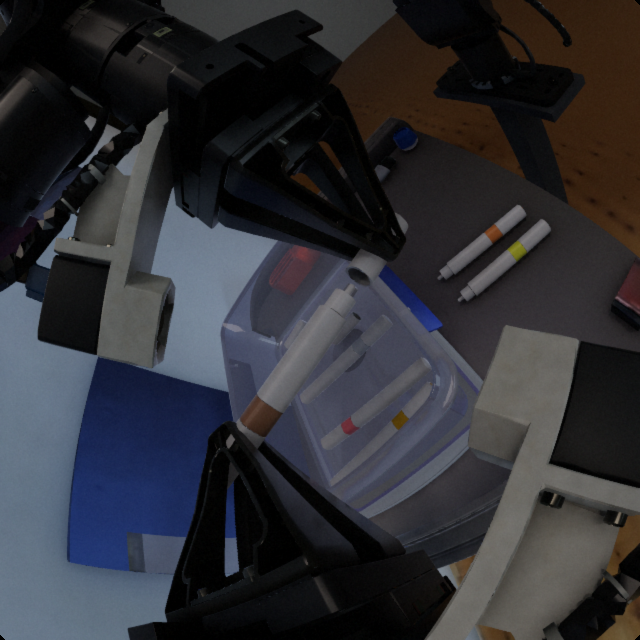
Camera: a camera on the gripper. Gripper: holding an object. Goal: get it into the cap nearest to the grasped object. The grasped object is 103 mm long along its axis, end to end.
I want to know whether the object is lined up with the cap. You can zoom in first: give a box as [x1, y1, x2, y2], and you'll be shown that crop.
[300, 260, 430, 390]
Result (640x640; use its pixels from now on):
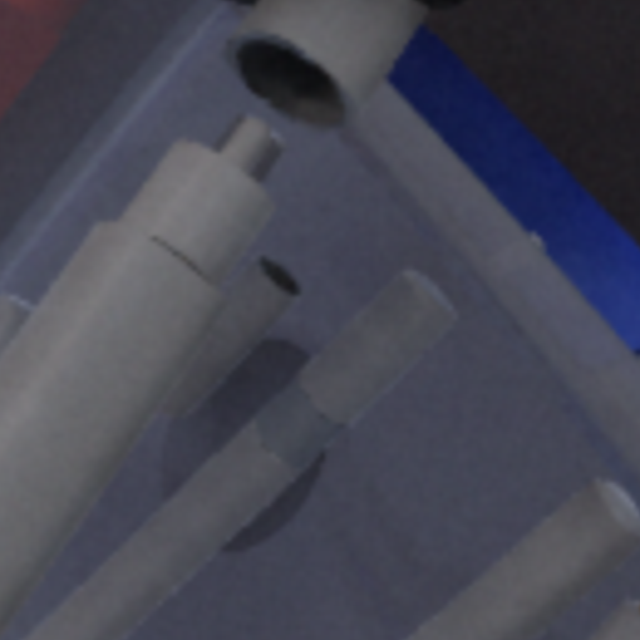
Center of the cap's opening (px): (290, 83)
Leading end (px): (263, 121)
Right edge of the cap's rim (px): (342, 120)
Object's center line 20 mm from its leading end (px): (132, 307)
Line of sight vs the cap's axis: 64°
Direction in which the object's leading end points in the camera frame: [0.57, -0.80, 0.18]
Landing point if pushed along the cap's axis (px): (289, 83)
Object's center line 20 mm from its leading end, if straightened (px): (137, 304)
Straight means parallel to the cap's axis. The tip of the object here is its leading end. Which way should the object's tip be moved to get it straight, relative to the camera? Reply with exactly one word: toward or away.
away
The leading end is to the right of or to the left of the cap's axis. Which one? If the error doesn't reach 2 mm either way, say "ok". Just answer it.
ok
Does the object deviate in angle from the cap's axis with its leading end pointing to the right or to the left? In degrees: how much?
1° right
